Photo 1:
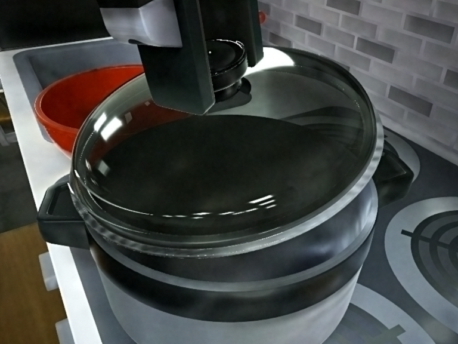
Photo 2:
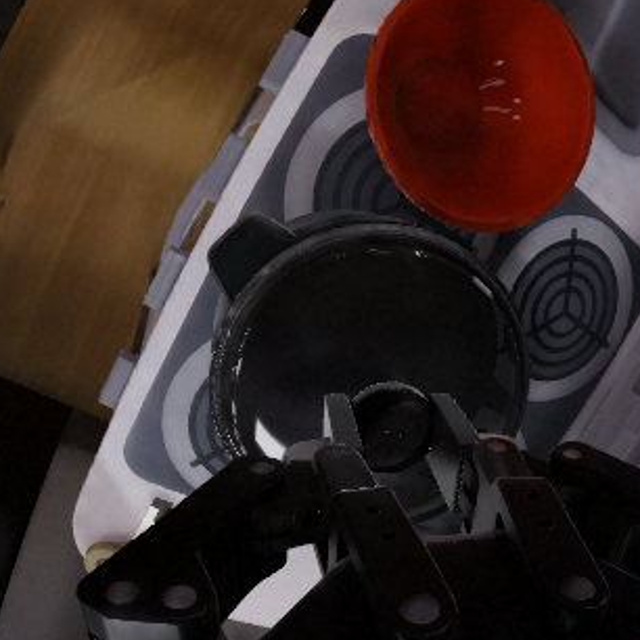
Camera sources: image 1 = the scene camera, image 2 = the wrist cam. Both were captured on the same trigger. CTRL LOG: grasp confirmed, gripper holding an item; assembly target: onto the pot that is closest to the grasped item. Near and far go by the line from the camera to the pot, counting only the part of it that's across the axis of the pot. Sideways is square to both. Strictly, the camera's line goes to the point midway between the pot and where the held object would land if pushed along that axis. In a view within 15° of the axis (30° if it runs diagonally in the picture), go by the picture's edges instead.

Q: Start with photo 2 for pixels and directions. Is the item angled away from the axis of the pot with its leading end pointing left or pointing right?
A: right

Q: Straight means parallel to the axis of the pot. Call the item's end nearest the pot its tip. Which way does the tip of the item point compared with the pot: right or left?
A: Right

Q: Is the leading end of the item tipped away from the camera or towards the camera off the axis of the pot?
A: away

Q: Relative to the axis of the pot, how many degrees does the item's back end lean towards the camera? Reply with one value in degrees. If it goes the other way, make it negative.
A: 10

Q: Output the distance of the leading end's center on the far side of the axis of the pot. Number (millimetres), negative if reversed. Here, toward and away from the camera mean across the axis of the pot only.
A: -1

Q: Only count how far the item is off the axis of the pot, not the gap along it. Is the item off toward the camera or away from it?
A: toward
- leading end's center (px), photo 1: (222, 138)
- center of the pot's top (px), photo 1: (225, 177)
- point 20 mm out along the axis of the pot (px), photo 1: (225, 136)
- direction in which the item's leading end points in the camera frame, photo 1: [0.17, 0.76, 0.63]
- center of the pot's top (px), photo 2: (362, 371)
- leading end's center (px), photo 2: (375, 390)
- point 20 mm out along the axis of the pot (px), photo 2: (378, 393)
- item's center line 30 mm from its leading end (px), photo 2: (388, 425)
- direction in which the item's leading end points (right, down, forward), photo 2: [0.00, -0.26, 0.97]
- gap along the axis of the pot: 19 mm
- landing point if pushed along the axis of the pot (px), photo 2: (360, 369)
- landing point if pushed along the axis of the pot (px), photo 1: (222, 178)
